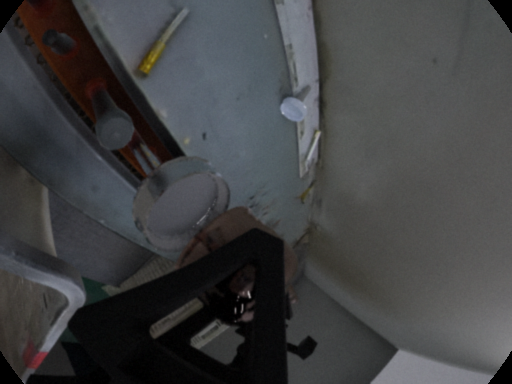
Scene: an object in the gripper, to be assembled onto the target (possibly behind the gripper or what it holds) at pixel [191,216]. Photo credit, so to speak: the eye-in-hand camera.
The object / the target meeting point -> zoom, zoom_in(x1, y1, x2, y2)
zoom_in(70, 110, 250, 290)
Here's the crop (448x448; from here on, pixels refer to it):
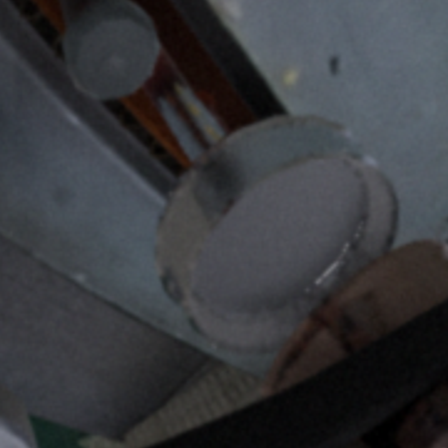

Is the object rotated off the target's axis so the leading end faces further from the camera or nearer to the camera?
Nearer

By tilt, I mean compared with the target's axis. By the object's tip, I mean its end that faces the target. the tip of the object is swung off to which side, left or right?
left

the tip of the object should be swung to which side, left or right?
right

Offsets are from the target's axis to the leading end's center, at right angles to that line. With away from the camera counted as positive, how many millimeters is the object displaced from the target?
17.6 mm

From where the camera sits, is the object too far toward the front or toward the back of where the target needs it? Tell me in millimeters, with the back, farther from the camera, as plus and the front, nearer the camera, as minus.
+17.6 mm

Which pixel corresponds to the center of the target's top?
(302, 266)

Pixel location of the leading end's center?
(364, 339)

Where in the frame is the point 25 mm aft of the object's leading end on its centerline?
(445, 419)

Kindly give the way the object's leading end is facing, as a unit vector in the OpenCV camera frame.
[-0.72, -0.58, 0.39]

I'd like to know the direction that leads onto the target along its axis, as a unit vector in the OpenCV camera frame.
[-0.68, -0.54, 0.50]

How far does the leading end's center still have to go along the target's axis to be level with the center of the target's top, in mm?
12.7 mm

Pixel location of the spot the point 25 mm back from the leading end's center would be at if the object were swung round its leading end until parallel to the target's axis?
(440, 420)

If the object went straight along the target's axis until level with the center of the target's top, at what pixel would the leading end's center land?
(332, 302)

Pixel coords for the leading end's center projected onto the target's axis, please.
(337, 306)
